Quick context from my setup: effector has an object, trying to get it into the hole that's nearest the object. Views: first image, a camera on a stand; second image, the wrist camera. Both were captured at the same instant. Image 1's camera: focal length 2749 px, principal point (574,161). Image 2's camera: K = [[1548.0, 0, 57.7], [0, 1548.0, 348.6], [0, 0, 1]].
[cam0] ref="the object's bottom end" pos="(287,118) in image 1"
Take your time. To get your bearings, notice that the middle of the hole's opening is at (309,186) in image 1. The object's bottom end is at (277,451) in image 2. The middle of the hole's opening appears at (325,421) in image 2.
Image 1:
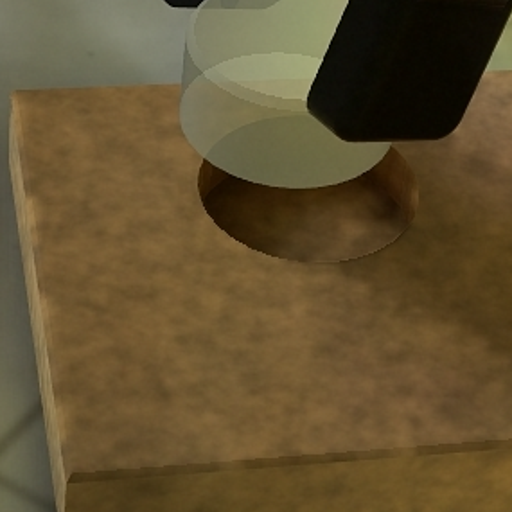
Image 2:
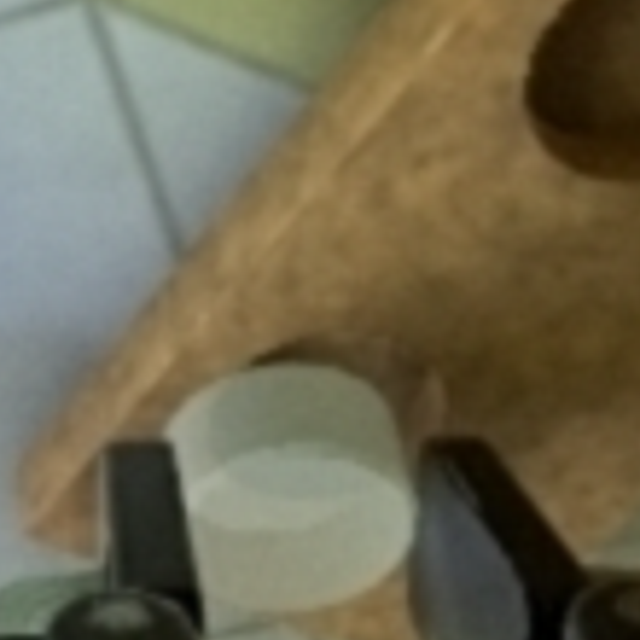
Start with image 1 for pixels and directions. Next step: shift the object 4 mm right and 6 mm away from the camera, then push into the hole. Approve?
No. That move goes the wrong way. Shift the object 4 mm right and 6 mm towards the camera. Then guide it straight in.
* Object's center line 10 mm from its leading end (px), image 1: (294,55)
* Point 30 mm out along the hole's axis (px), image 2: (376,631)
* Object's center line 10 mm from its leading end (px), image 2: (290,518)
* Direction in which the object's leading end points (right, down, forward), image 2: [-0.03, -0.66, 0.75]
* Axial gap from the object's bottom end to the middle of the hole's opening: 6 mm
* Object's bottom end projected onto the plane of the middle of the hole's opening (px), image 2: (270,414)
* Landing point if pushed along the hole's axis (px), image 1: (283,154)
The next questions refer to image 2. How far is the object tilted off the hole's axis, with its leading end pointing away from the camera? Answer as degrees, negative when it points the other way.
1
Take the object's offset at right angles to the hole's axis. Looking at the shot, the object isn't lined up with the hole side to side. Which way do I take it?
Right
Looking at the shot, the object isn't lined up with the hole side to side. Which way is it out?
Left
